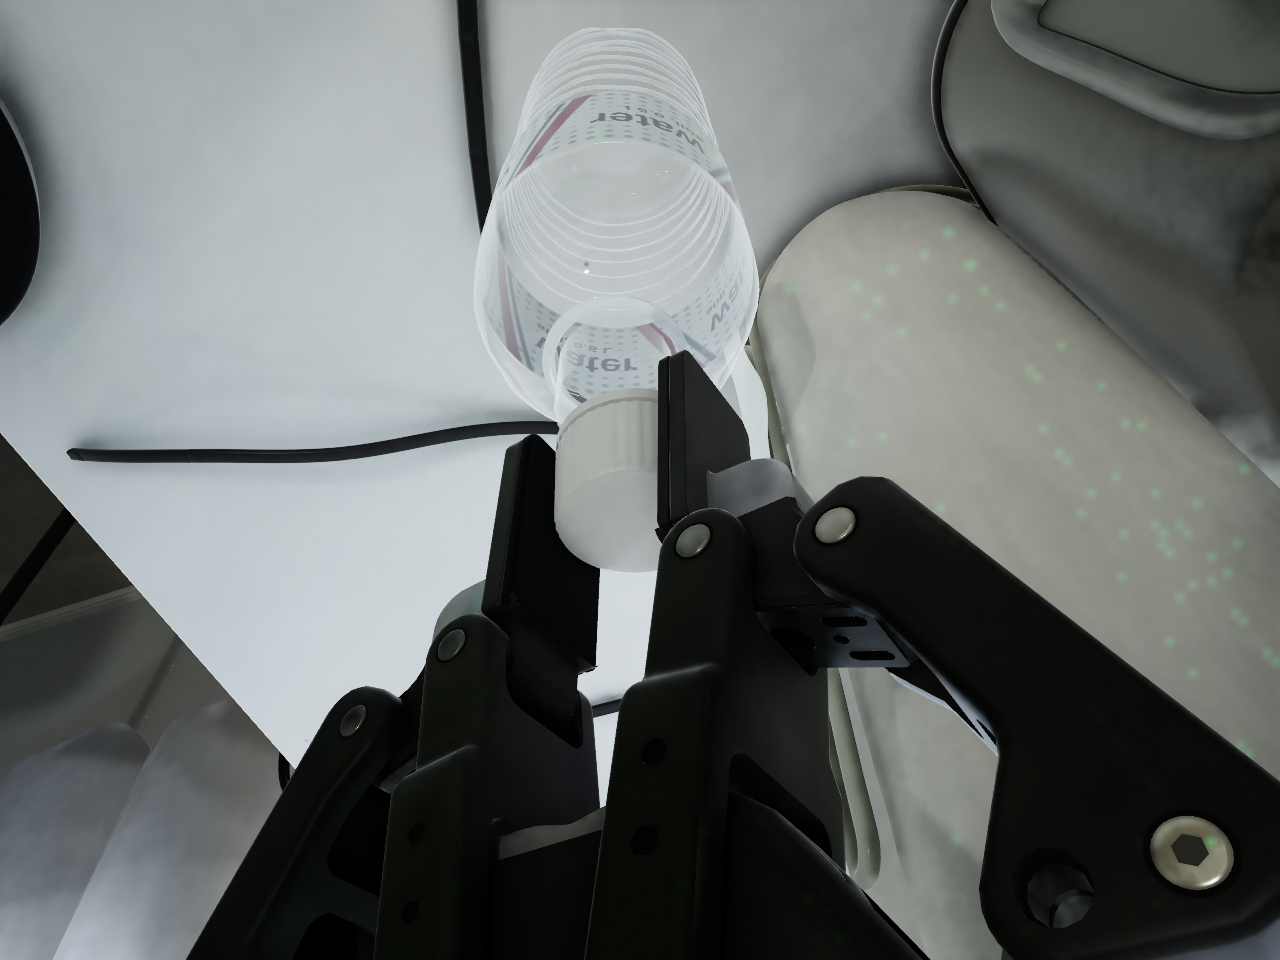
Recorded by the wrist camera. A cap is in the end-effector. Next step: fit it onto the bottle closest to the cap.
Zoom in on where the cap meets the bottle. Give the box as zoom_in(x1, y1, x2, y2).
zoom_in(480, 330, 750, 600)
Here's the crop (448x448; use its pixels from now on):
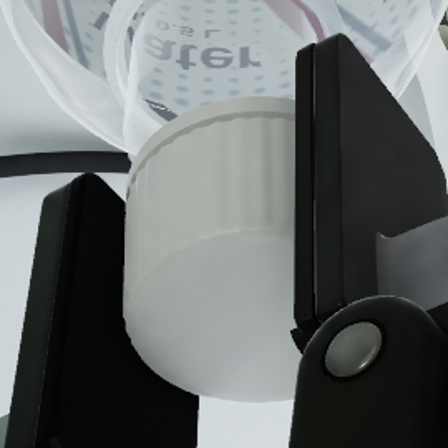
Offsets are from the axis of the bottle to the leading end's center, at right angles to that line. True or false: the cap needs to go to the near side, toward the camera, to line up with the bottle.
True
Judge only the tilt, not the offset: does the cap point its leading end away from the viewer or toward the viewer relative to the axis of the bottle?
Toward
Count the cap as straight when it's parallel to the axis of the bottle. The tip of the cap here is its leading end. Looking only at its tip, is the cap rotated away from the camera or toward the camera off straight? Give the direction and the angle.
Toward the camera, 11°
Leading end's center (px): (256, 194)
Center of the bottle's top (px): (224, 132)
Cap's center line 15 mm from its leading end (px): (260, 301)
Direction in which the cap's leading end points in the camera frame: [-0.03, -0.73, 0.69]
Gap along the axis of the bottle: 0.87 cm
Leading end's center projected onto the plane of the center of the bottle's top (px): (255, 150)
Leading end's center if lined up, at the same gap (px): (224, 176)
